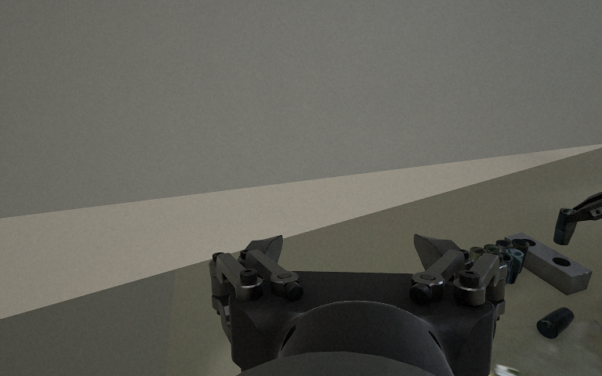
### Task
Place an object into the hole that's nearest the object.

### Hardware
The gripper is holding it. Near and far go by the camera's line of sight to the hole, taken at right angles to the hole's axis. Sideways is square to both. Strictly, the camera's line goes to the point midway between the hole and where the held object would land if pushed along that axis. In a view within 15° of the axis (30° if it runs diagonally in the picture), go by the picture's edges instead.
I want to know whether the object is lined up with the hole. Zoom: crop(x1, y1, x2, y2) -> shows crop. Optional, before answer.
crop(502, 180, 602, 280)
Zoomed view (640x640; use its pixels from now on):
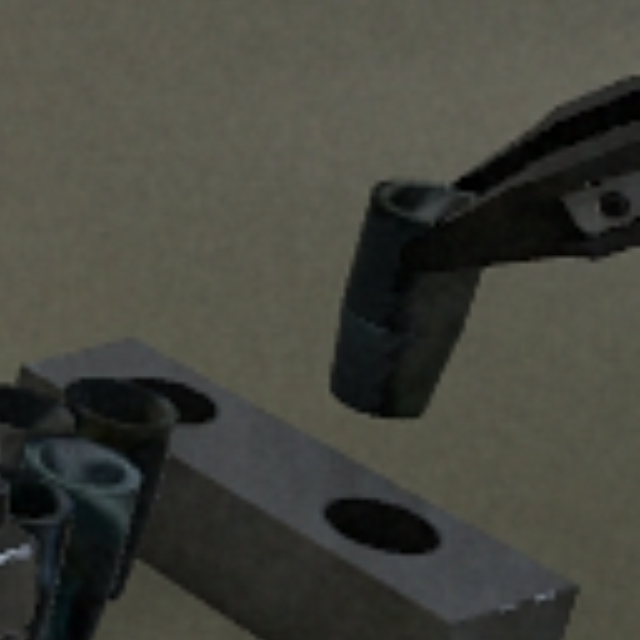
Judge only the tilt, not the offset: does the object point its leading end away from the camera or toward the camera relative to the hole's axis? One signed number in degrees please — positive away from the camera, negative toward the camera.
1
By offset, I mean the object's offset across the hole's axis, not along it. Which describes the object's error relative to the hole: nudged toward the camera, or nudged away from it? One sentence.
It's nudged away from the camera.
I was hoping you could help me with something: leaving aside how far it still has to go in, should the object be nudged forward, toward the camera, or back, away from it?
forward
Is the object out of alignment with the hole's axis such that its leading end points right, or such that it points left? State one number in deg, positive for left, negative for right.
1
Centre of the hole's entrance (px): (381, 525)
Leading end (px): (376, 397)
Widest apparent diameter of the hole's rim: 120 px
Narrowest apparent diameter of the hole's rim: 47 px
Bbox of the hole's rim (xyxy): [324, 497, 440, 554]
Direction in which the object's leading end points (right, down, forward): [0.06, 0.91, 0.41]
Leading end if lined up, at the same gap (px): (409, 430)
